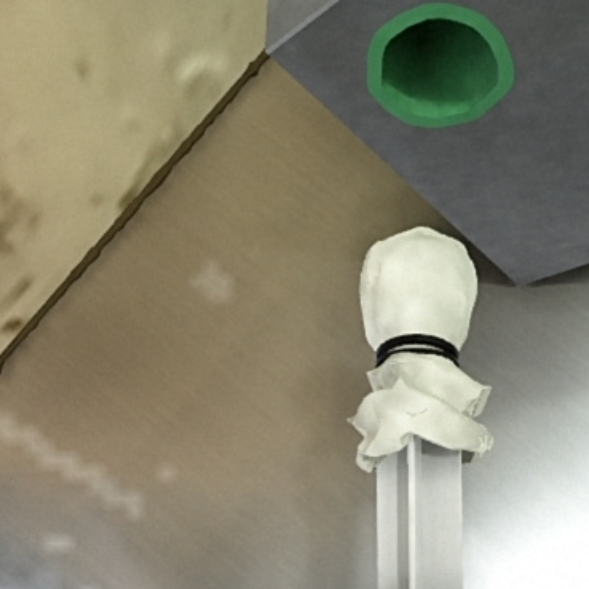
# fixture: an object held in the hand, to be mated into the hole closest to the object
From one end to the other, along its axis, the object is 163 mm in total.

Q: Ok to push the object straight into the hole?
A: No. Tilt the object's back end 3° left, pivoting on its leading end. Shift the object 2.2 mm right and 2.7 mm away from the camera. Then guide it straight in.
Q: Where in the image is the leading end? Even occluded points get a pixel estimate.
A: x=418, y=245
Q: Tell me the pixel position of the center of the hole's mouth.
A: x=439, y=73
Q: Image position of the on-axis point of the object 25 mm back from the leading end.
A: x=420, y=392
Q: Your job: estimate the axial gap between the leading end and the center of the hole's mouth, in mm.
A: 32.2 mm
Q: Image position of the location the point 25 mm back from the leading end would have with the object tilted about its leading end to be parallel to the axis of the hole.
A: x=412, y=393
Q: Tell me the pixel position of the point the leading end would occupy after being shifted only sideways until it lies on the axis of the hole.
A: x=431, y=255
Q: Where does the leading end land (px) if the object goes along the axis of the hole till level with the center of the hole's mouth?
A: x=426, y=59
